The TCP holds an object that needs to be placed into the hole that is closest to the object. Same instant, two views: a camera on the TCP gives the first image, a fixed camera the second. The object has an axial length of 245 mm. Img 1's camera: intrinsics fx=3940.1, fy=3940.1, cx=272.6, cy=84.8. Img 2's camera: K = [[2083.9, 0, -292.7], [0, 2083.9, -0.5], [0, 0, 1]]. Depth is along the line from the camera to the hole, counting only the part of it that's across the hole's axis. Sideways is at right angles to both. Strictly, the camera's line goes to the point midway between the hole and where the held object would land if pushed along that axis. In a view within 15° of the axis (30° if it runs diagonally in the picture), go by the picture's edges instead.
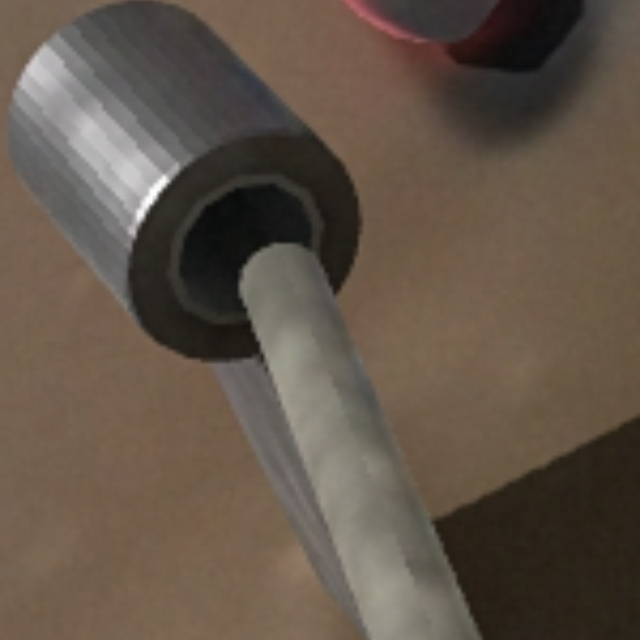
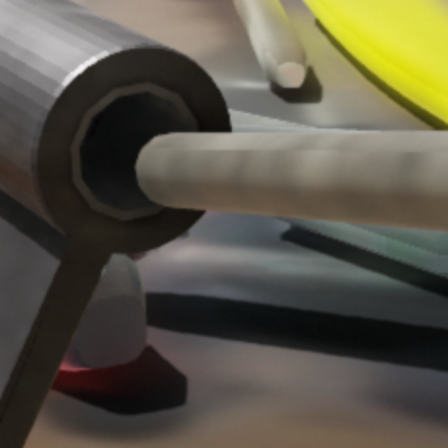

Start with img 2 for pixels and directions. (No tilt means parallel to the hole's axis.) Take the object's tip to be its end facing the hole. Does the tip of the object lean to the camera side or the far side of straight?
It leans to the far side, by 14°.

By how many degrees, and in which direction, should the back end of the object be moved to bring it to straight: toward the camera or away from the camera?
14°, away from the camera

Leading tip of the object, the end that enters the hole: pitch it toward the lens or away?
Toward the lens

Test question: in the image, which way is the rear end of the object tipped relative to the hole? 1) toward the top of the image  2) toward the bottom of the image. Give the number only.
1

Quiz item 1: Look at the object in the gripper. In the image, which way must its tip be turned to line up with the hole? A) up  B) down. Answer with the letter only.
A

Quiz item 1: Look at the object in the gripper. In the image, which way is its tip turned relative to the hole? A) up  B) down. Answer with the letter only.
B
